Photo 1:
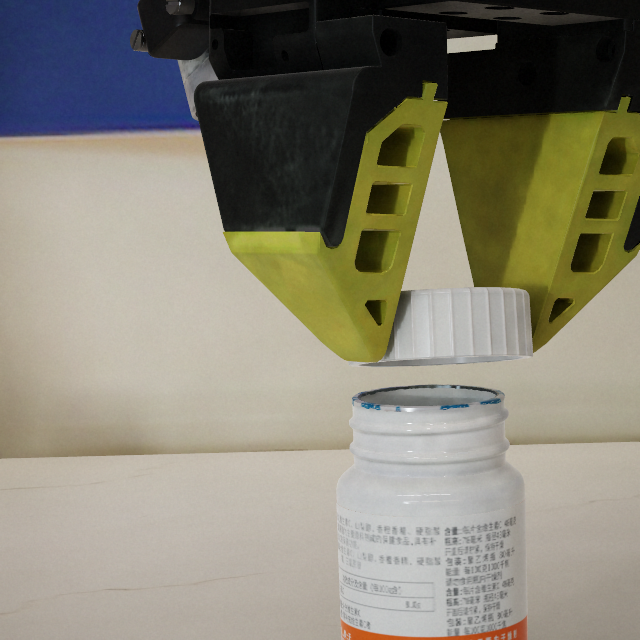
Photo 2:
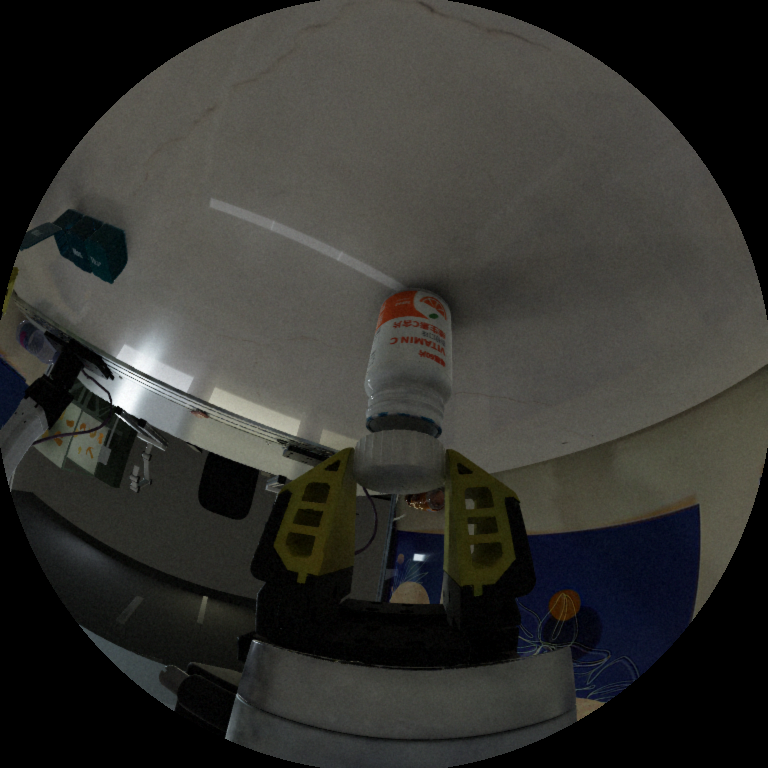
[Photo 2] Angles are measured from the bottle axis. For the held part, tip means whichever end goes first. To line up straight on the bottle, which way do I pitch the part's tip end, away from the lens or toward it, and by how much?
Toward the lens, 9°

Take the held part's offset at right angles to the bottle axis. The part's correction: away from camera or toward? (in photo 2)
Toward the camera.

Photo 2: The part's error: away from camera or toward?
Away from the camera.

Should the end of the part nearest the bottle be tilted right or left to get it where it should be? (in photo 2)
right

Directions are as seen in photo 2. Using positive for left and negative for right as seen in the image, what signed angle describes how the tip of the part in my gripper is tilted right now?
5°

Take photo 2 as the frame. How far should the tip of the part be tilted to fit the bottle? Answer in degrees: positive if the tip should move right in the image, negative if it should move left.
+5°
